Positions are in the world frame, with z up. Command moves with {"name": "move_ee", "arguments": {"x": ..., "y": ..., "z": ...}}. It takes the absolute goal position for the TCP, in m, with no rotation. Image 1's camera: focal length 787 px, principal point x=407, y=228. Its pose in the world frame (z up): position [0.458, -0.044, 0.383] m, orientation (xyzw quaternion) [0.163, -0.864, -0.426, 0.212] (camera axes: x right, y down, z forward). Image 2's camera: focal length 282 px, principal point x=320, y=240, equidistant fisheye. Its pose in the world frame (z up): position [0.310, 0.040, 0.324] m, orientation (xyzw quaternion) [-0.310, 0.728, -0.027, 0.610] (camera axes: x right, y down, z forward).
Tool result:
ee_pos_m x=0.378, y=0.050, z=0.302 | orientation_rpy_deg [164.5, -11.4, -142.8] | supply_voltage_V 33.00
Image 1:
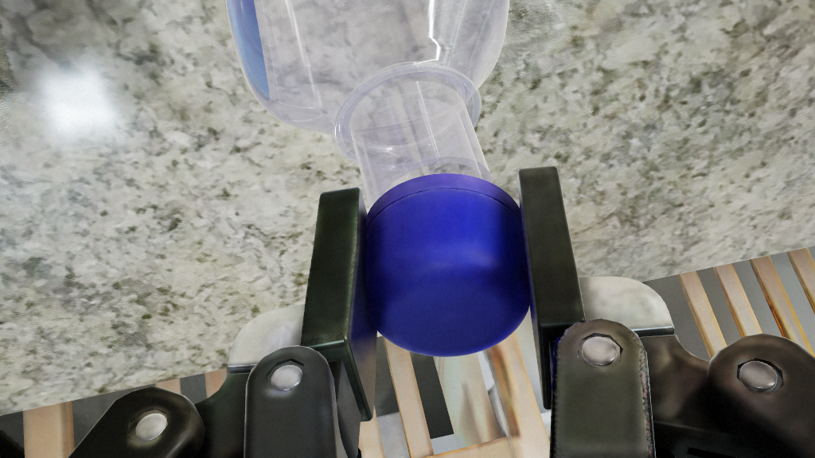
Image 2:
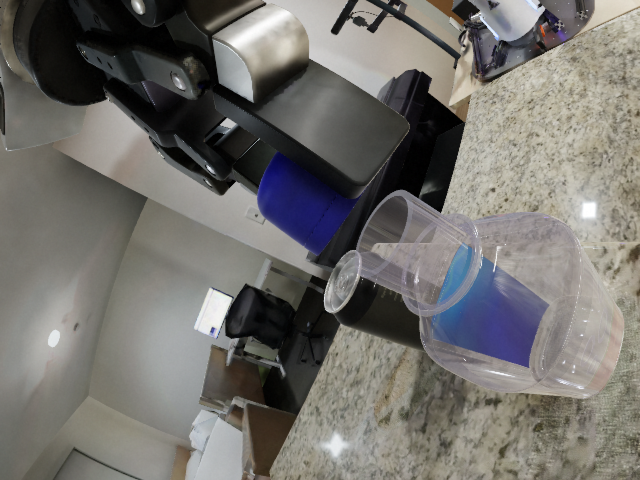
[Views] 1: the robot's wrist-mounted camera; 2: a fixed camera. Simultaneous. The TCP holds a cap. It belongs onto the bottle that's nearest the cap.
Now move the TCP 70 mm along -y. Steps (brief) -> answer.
Now at x=0.378, y=0.050, z=0.302
Move by x=0.000, y=-0.070, z=0.000
x: 0.378 + 0.000 = 0.378
y: 0.050 - 0.070 = -0.020
z: 0.302 + 0.000 = 0.302
Answer: {"name": "move_ee", "arguments": {"x": 0.378, "y": -0.020, "z": 0.302}}

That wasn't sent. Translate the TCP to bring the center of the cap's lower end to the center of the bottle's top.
{"name": "move_ee", "arguments": {"x": 0.376, "y": 0.052, "z": 0.292}}
